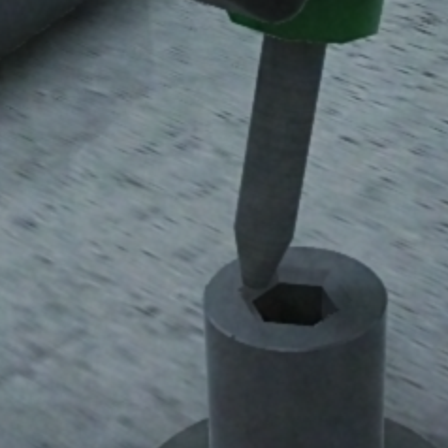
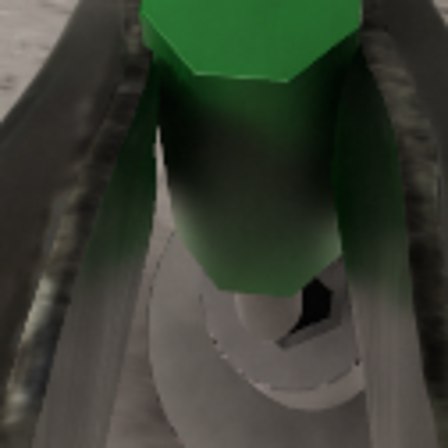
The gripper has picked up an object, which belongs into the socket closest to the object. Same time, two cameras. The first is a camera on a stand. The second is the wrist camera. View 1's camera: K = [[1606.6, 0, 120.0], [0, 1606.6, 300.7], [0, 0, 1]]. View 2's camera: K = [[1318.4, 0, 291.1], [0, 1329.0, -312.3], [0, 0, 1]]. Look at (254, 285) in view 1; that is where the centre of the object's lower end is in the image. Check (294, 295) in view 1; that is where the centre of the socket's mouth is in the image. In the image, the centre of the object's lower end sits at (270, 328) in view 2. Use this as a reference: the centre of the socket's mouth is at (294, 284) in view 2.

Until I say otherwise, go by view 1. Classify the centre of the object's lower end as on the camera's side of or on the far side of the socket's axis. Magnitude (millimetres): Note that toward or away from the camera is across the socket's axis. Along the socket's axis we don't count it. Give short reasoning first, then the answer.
Leading end at (254, 285), socket at (294, 295)
Gap along the axis ≈ 3.5 mm
Pushed straight in, it lands at (255, 309)
Its miss has a component of 13.6 px towards the camera
Scale that way ≈ 4.8 px/mm
Offset = 13.6 / 4.8 = 2.8 mm
Answer: Camera's side, 2.8 mm
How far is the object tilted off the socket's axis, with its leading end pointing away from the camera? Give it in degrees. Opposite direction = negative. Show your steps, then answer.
If it were straight, the object would be seen about 56° from end-on
It's seen about 65° from end-on
Its rear end leans 65 - 56 = 9° away from the camera, so its leading end points towards the camera
Answer: -9
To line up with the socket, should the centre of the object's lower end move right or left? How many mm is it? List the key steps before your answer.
Leading end at (254, 285), socket at (294, 295)
Gap along the axis ≈ 3.5 mm
Pushed straight in, it lands at (255, 309)
Its miss has a component of 39.3 px left
Scale that way ≈ 8.46 px/mm
Offset = 39.3 / 8.46 = 4.6 mm
Answer: Right, 4.6 mm
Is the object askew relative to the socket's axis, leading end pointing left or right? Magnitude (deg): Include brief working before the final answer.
Leading end at (254, 285)
30 mm back along its center line: (295, 38)
If it were straight, that would be at (248, 51)
The difference has a component of 47.7 px right
At about 9.35 px/mm, that's 47.7 / 9.35 = 5.1 mm
Its rear end leans asin(5.1 / 30) = 10° that way, so its leading end points left
Answer: Left, 10°
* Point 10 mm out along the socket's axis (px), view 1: (293, 223)
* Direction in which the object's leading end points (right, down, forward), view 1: [-0.11, 0.89, 0.44]
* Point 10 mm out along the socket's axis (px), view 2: (287, 272)
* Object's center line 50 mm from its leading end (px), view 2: (260, 118)
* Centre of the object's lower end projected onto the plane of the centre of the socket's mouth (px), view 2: (272, 331)
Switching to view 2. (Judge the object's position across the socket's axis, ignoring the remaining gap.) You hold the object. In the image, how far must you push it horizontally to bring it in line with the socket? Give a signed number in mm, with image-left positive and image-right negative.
-2.4 mm
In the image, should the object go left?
No
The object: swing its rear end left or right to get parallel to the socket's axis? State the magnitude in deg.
Left, 4°
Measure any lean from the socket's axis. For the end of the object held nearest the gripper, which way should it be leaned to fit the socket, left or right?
left
